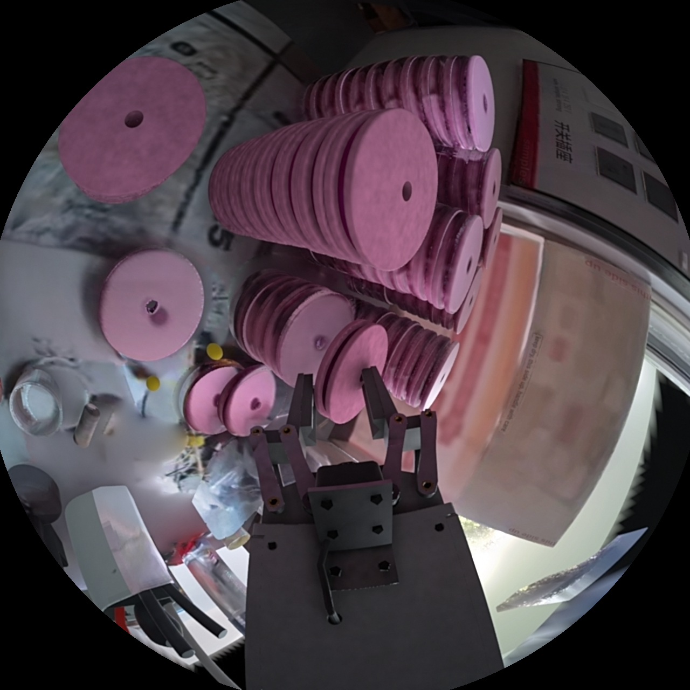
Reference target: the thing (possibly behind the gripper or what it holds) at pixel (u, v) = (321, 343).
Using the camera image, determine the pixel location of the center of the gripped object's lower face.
x=347, y=368
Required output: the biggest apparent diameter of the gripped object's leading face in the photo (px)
104 px
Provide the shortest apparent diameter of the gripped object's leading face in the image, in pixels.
46 px
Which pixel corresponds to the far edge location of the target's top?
x=342, y=356
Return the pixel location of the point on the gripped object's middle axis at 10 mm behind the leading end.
x=357, y=373
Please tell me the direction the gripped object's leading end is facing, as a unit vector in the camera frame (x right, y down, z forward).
[-0.82, -0.33, 0.47]
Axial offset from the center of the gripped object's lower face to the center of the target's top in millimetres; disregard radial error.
25 mm
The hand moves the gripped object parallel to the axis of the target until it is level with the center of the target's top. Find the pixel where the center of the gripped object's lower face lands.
x=326, y=356
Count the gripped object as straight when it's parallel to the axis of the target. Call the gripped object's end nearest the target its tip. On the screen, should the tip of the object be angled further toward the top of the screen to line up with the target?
Yes
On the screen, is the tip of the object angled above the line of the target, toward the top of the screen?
No
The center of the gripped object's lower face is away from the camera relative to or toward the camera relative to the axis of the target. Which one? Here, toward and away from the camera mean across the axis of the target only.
away
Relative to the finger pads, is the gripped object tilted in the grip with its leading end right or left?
left
